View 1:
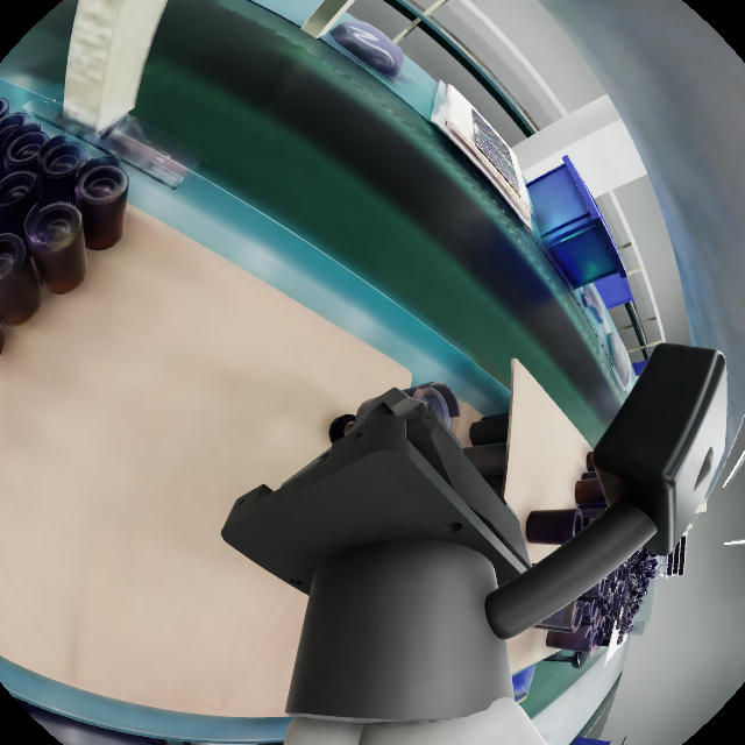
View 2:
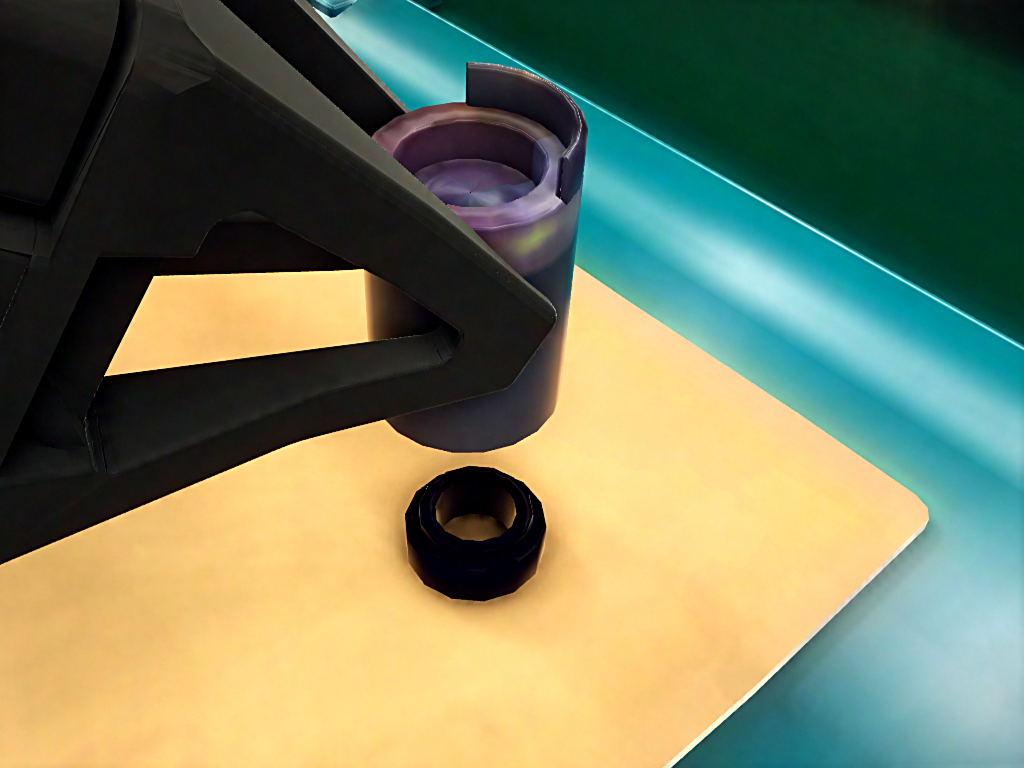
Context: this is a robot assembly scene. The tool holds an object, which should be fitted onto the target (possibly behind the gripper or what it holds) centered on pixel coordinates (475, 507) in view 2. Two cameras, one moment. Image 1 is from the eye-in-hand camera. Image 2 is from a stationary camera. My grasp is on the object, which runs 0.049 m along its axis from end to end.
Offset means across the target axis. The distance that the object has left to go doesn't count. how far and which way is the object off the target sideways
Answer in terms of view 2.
1.9 mm left

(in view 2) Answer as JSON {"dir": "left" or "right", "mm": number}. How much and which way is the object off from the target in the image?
{"dir": "left", "mm": 1.9}

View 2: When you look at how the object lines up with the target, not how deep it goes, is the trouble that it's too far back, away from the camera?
Yes

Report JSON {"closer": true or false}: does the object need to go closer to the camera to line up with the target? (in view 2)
{"closer": true}

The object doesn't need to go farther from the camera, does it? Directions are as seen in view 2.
No, it doesn't.
